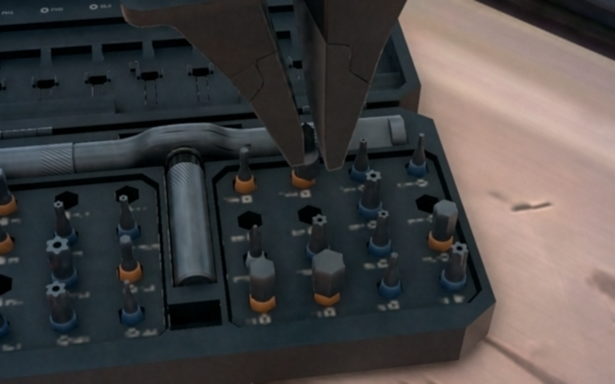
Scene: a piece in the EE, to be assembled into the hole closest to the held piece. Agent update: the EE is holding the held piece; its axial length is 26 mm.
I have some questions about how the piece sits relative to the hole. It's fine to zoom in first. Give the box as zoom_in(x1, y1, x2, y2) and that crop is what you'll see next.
zoom_in(210, 90, 390, 270)
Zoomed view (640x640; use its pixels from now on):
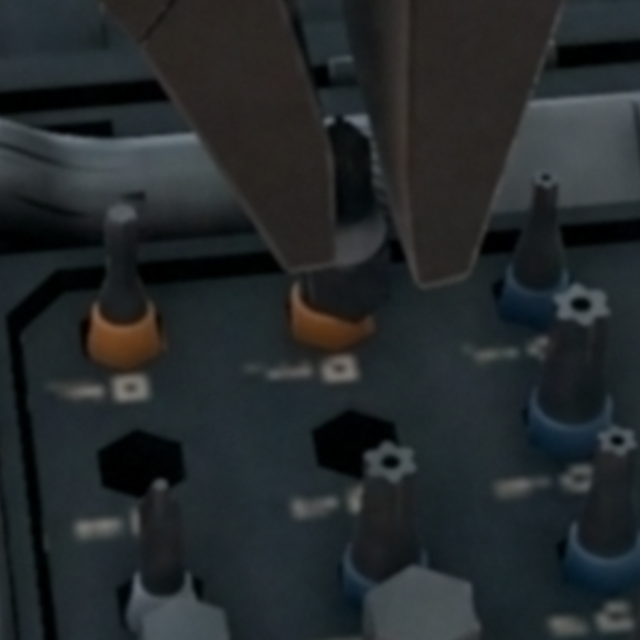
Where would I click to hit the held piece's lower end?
(348, 290)
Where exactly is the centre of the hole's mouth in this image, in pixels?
(357, 444)
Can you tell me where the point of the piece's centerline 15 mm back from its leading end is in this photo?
(343, 197)
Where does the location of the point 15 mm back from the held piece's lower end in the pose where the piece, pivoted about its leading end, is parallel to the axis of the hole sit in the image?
(353, 154)
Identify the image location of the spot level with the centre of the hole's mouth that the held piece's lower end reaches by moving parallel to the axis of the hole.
(344, 417)
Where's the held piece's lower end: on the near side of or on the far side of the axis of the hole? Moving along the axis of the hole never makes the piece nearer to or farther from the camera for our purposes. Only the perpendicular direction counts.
far side
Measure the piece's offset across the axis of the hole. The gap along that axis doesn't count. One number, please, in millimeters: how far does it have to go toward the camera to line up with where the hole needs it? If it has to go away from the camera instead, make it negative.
+3.0 mm
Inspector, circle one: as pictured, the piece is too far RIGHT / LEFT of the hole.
Left
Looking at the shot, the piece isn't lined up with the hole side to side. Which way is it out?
Left
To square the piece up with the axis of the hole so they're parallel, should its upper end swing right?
yes
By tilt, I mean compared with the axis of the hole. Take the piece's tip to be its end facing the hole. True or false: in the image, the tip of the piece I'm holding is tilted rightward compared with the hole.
True
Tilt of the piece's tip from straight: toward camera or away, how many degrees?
Away, 16.3°
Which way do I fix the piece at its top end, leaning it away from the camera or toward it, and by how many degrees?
Away from the camera, 16.3°
